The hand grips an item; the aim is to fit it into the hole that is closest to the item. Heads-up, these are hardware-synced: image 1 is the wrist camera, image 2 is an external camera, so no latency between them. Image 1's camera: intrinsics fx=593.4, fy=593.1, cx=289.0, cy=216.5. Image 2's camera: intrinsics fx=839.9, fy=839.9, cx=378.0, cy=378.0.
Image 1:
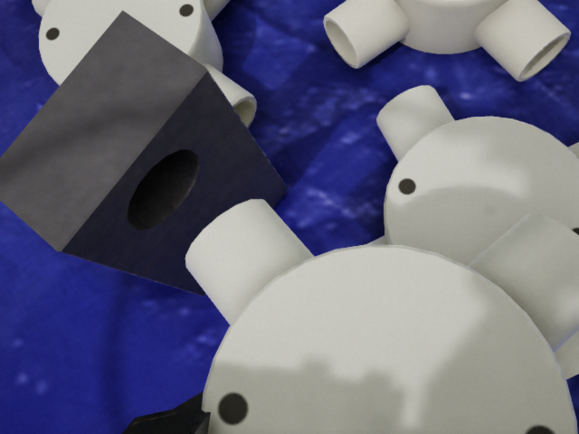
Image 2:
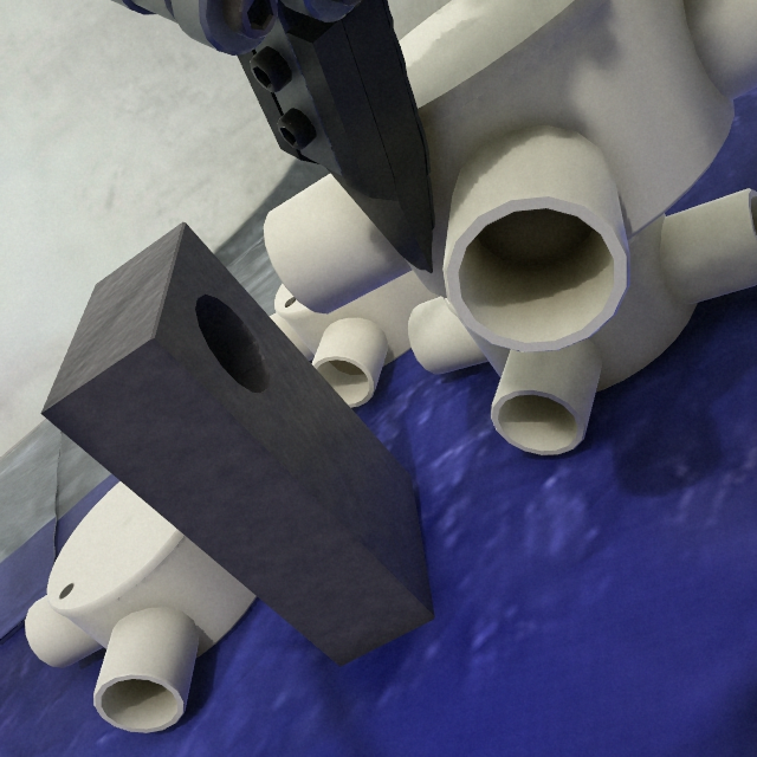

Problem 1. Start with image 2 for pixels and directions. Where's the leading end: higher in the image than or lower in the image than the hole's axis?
Higher
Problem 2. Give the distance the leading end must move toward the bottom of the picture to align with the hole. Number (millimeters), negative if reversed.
6.7
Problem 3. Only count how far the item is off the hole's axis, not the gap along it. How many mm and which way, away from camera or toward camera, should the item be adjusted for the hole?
1.5 mm away from the camera.
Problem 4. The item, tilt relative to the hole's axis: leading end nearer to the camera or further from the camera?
Further
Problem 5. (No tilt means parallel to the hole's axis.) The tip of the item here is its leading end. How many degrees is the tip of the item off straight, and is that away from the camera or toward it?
11°, away from the camera
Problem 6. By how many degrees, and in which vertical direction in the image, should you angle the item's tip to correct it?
4° down
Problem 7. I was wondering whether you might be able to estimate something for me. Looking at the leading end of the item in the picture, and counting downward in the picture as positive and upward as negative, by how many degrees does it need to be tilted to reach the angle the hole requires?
+4°
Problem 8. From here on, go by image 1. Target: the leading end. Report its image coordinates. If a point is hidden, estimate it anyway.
(226, 233)
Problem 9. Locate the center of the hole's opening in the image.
(165, 190)
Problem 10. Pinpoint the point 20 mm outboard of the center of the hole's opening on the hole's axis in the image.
(221, 234)
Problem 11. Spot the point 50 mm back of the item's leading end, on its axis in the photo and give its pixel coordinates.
(365, 402)
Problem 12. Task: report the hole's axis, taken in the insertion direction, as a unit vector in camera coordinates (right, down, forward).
[-0.77, -0.57, 0.29]
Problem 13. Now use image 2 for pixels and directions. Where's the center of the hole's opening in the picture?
(234, 343)
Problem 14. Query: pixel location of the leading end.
(300, 262)
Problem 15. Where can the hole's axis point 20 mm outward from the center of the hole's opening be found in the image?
(306, 296)
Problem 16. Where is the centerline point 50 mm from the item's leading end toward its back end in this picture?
(508, 143)
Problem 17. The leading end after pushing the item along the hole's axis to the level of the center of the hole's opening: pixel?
(214, 319)
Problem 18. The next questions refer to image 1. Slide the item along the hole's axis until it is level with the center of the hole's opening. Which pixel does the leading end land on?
(157, 179)
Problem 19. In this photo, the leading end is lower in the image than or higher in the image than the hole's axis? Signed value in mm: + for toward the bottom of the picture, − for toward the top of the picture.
-1.1
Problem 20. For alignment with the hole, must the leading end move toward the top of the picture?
No
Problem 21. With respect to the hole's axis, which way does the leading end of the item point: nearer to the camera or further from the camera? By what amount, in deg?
Further, 1 degree
